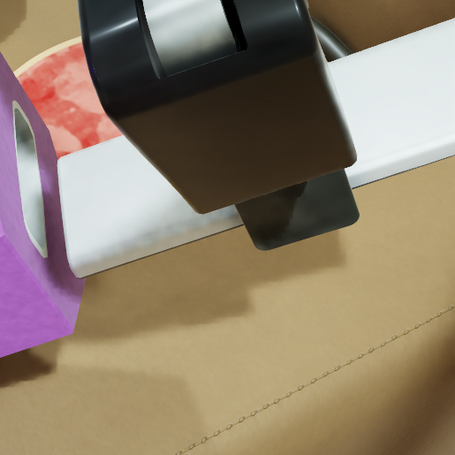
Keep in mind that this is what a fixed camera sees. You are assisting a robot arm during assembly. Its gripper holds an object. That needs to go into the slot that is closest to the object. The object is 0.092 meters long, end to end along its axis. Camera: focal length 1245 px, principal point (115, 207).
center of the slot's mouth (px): (29, 176)
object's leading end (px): (66, 217)
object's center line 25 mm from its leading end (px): (175, 180)
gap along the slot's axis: 5.5 mm
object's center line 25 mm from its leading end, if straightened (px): (175, 179)
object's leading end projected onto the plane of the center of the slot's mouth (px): (42, 225)
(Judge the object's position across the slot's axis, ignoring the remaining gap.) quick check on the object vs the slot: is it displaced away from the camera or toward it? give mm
toward the camera, 3.7 mm
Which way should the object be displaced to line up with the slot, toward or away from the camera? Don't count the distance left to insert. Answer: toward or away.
away
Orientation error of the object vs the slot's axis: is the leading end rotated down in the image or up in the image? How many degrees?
0.4 degrees up
